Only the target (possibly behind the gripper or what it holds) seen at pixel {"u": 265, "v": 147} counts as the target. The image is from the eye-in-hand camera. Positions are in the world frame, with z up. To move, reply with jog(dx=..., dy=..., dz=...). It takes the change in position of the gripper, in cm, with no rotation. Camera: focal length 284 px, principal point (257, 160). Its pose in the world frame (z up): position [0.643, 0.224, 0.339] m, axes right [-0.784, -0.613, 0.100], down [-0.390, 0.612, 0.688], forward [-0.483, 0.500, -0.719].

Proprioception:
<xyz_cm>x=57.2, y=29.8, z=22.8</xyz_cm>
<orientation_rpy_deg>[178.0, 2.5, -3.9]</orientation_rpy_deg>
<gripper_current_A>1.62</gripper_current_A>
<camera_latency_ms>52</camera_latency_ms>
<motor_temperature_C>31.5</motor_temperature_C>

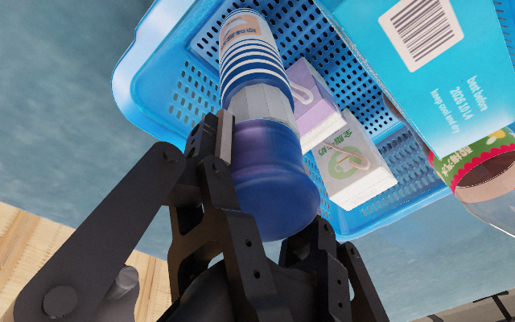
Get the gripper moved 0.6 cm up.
jog(dx=0.0, dy=0.0, dz=0.6)
